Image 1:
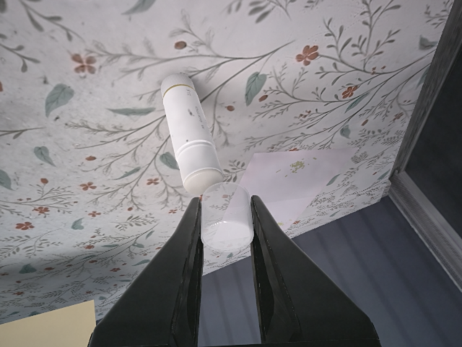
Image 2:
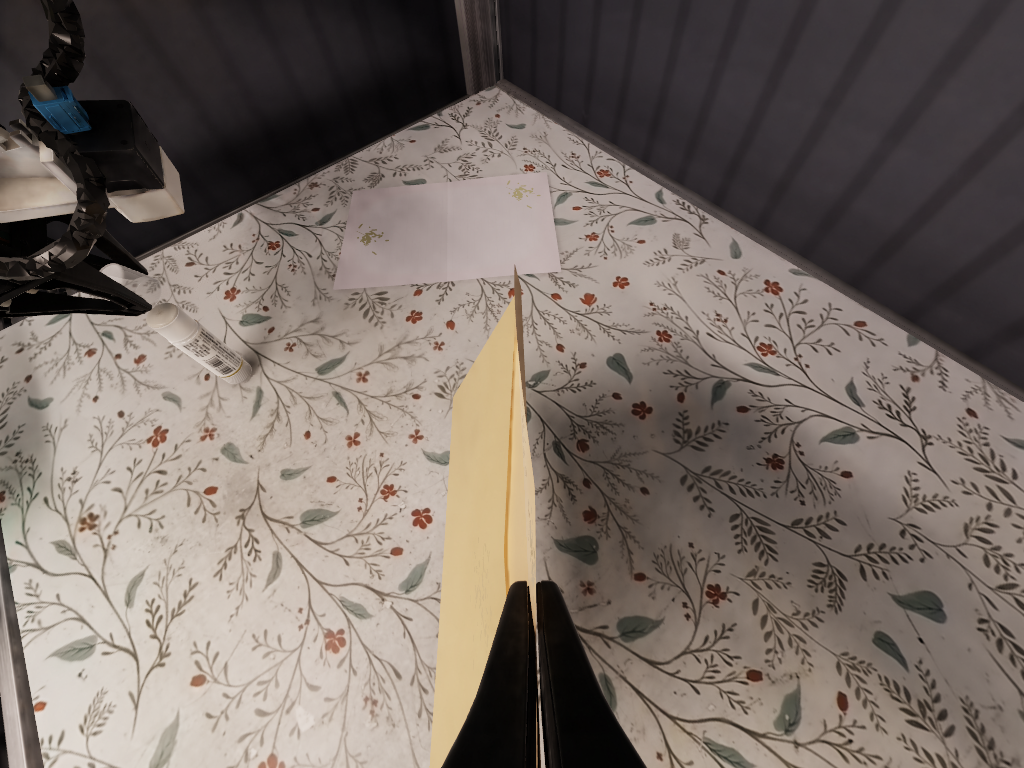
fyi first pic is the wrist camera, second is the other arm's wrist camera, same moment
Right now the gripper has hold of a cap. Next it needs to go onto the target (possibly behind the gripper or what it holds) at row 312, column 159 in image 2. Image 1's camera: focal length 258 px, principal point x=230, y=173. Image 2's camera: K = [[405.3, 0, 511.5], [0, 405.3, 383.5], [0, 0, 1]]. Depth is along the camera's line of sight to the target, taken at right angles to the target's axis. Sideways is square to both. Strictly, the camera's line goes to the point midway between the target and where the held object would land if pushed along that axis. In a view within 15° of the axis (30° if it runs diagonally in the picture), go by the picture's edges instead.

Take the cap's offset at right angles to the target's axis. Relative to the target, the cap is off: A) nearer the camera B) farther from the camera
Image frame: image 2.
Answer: B
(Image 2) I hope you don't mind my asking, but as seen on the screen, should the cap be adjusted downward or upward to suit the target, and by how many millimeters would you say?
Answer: Downward, 5.4 mm
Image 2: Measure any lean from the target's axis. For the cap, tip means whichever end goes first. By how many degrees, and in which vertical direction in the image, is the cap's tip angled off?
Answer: 19.6° up
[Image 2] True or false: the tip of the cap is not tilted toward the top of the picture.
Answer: False
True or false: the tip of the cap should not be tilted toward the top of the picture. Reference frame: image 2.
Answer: True
